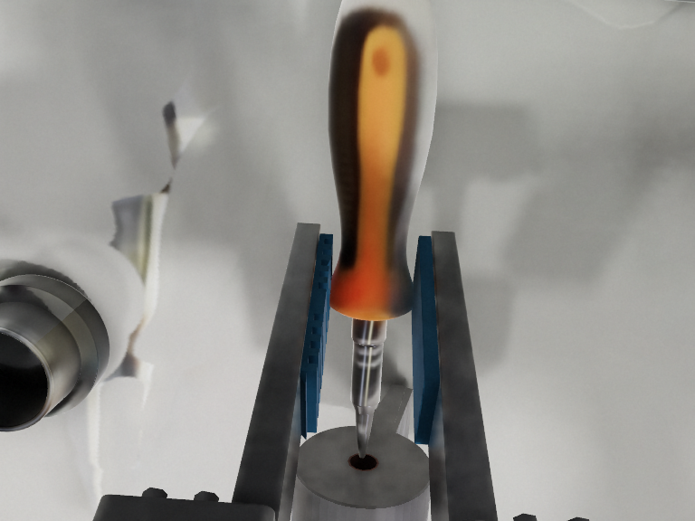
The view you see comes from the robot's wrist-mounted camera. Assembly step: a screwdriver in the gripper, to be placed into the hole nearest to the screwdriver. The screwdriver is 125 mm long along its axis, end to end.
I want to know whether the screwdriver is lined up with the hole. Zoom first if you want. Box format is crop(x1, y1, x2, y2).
crop(280, 380, 410, 510)
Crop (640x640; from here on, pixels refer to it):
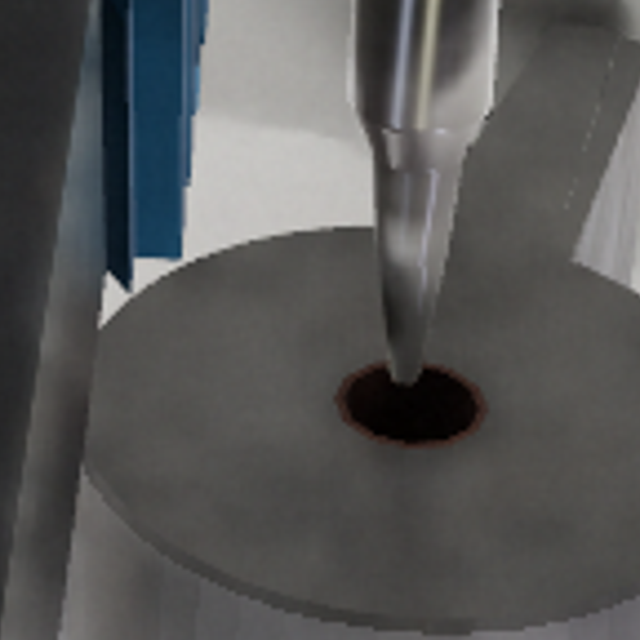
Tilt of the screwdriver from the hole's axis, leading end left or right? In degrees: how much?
1.0° right
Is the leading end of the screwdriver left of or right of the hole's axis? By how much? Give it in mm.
0 mm
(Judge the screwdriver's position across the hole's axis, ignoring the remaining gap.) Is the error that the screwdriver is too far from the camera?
Yes
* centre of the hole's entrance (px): (411, 403)
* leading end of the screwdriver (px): (404, 376)
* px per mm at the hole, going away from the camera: 10.3
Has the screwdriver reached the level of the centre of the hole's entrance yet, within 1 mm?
yes
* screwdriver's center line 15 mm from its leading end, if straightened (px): (422, 141)
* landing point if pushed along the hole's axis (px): (404, 385)
